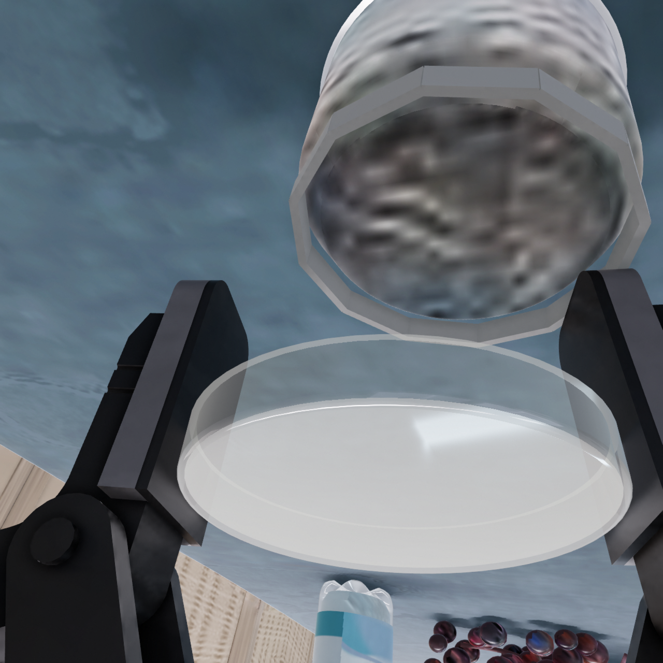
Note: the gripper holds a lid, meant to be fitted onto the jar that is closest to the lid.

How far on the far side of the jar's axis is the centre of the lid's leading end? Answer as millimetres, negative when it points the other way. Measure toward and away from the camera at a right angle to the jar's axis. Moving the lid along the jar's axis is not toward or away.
14.5

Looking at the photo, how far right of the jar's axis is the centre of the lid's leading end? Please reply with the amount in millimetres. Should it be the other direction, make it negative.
-6.2

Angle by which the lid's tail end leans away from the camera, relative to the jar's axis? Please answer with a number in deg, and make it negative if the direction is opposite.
0
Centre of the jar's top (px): [455, 245]
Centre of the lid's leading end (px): [394, 459]
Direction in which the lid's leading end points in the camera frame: [0.08, -0.79, 0.61]
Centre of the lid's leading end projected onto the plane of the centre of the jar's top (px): [411, 304]
